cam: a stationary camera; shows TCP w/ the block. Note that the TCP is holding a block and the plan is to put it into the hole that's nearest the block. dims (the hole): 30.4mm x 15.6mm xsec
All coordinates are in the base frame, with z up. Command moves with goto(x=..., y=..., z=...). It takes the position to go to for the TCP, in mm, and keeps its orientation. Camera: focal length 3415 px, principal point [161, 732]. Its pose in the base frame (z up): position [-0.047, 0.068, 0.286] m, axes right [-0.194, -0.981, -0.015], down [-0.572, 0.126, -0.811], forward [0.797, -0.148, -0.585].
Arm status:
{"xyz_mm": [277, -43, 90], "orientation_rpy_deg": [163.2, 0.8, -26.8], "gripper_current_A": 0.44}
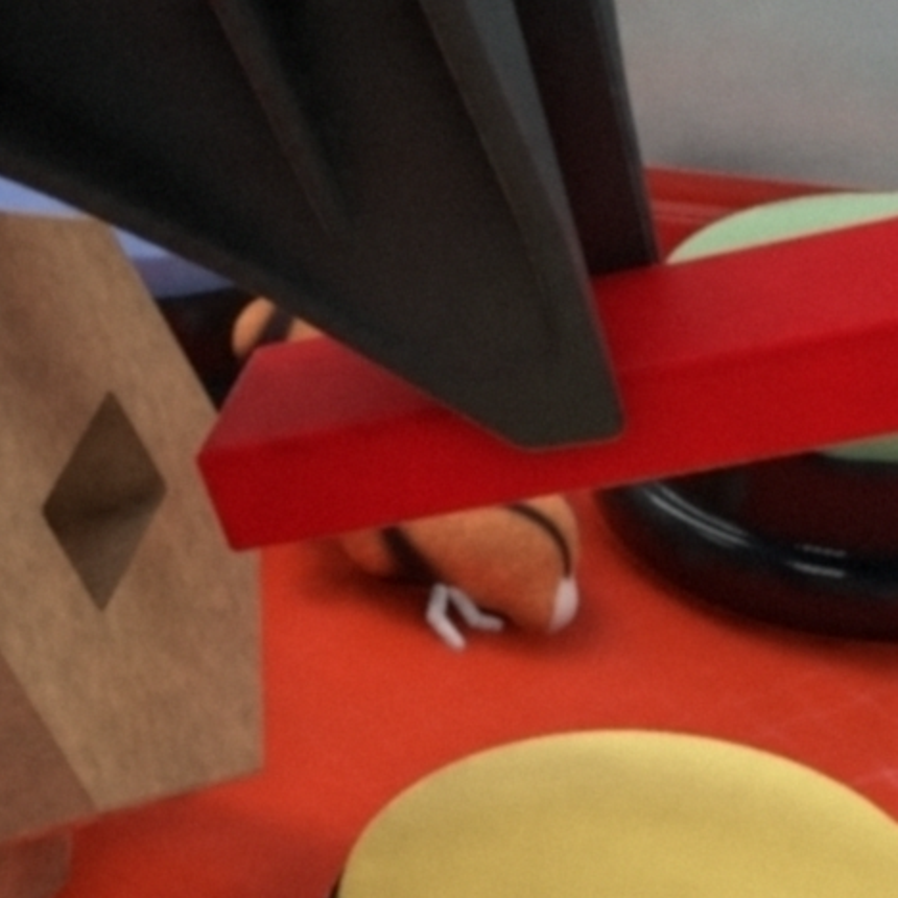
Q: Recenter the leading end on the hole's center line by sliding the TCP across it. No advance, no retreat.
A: goto(x=277, y=-43, z=90)

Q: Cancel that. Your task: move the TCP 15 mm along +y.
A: goto(x=277, y=-28, z=90)
